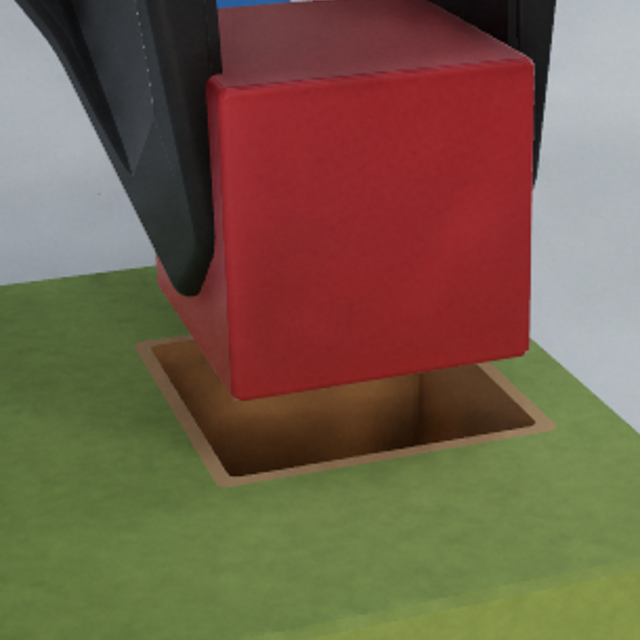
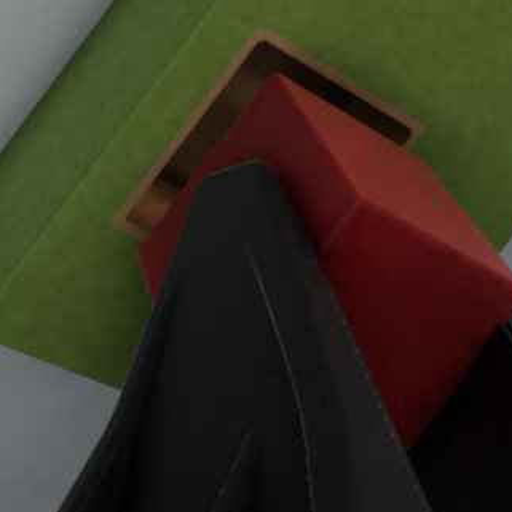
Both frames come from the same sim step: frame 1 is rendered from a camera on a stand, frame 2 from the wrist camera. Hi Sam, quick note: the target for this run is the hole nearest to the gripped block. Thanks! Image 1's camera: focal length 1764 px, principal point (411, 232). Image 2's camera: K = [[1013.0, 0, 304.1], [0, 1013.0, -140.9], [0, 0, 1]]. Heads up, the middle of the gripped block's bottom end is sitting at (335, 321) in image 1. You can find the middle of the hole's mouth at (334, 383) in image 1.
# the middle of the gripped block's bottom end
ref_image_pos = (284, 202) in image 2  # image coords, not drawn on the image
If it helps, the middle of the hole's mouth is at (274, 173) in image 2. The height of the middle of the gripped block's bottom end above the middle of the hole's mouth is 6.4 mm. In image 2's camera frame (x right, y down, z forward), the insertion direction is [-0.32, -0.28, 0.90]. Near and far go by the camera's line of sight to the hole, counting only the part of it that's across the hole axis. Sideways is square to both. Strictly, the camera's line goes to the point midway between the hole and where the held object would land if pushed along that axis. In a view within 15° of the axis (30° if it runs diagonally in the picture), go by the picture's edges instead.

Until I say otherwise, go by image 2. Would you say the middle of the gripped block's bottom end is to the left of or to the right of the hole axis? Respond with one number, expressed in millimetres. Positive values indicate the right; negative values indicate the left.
-0.6
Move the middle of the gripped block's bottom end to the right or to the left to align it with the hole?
right
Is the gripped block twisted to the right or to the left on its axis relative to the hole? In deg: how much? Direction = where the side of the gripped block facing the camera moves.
0°
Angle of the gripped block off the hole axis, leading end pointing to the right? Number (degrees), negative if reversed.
0
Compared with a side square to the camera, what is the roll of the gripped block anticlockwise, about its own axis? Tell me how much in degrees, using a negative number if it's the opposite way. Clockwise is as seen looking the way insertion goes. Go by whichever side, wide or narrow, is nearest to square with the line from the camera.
28
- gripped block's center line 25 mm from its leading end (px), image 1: (330, 71)
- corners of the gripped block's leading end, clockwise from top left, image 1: (156, 287), (417, 251), (532, 357), (233, 406)
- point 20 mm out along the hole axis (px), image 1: (332, 190)
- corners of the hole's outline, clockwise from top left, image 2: (261, 37), (414, 130), (287, 297), (123, 220)
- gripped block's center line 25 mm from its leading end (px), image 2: (353, 333)
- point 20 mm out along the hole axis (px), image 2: (322, 265)
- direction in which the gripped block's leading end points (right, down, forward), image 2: [-0.33, -0.28, 0.90]
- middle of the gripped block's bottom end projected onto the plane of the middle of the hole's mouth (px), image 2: (270, 175)
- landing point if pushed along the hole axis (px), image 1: (336, 381)
